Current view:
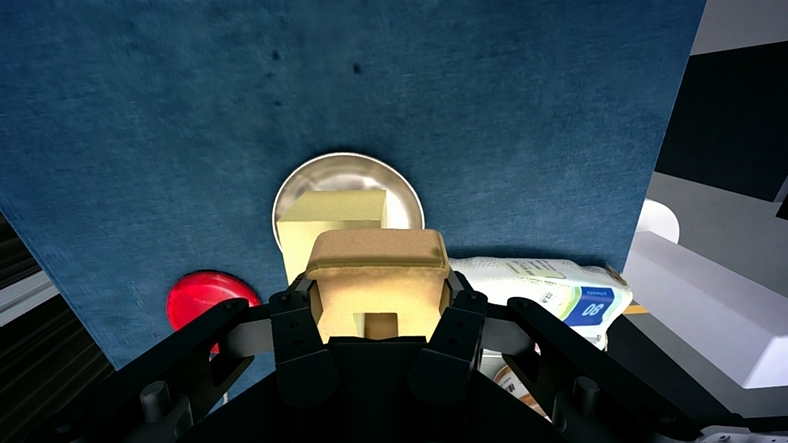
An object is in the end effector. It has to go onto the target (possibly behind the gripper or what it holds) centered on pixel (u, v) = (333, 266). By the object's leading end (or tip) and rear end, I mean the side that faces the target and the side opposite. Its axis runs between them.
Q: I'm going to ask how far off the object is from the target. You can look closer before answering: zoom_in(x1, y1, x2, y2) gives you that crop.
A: zoom_in(200, 113, 530, 443)
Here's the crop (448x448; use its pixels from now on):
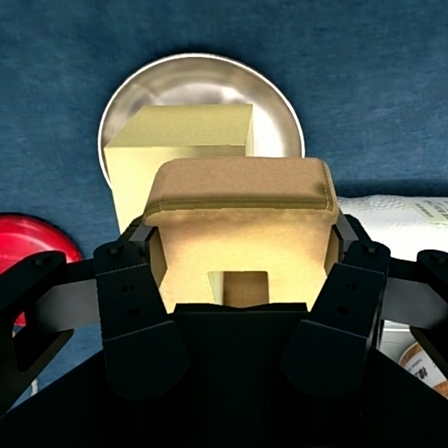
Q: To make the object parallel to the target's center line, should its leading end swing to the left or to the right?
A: Right
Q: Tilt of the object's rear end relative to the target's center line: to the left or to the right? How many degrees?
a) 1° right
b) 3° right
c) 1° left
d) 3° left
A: b
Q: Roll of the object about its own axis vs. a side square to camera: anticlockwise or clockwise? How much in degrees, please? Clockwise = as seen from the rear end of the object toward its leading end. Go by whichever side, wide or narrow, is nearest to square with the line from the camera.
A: Anticlockwise, 2°
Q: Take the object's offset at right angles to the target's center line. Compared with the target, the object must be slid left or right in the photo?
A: Left
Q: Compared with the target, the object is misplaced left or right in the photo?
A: Right
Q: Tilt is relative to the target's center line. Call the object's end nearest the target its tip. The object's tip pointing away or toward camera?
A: toward
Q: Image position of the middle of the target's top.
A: (181, 208)
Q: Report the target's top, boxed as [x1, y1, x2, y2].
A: [103, 147, 249, 260]
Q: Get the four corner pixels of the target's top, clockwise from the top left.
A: (103, 147), (248, 148), (249, 260), (123, 260)
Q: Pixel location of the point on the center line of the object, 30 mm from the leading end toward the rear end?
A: (242, 297)
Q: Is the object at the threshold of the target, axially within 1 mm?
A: No
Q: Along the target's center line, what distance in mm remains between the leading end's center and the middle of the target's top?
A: 20 mm
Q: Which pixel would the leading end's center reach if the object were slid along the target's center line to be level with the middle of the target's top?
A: (245, 216)
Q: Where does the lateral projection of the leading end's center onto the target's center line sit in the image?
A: (174, 231)
